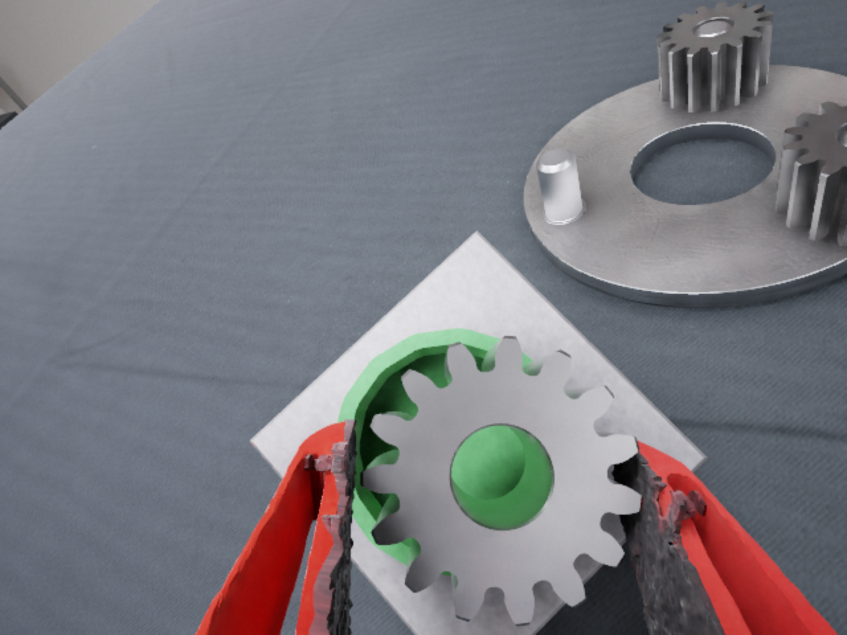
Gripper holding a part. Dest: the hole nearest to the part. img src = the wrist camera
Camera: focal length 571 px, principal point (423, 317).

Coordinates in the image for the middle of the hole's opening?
(453, 448)

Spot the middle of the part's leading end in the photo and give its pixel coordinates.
(486, 459)

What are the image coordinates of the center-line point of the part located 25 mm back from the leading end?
(501, 475)

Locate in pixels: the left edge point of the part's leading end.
(376, 459)

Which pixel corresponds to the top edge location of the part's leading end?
(484, 349)

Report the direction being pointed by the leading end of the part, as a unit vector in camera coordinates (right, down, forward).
[0.02, 0.15, 0.99]

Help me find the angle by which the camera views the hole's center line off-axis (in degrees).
3°

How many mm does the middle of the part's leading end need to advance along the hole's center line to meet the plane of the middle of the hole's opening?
Hard to tell from nearly end-on: about 2 to 15 mm. A look from the side would help.

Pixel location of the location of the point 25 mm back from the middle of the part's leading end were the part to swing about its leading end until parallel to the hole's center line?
(497, 470)

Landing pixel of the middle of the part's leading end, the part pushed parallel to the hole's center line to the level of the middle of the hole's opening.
(483, 456)

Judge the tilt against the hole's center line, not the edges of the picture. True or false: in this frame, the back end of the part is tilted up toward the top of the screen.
False

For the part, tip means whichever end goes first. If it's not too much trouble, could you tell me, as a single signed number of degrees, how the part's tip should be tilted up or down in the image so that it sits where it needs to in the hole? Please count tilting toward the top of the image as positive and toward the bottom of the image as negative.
-2°

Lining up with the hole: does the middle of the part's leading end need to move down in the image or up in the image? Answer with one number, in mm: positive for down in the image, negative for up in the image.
-2

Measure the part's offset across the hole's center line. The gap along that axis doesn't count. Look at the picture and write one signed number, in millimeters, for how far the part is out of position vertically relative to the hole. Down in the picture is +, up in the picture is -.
+2 mm

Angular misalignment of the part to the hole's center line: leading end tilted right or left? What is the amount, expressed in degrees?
Left, 1°

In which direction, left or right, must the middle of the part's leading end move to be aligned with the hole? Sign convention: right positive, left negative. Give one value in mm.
-6
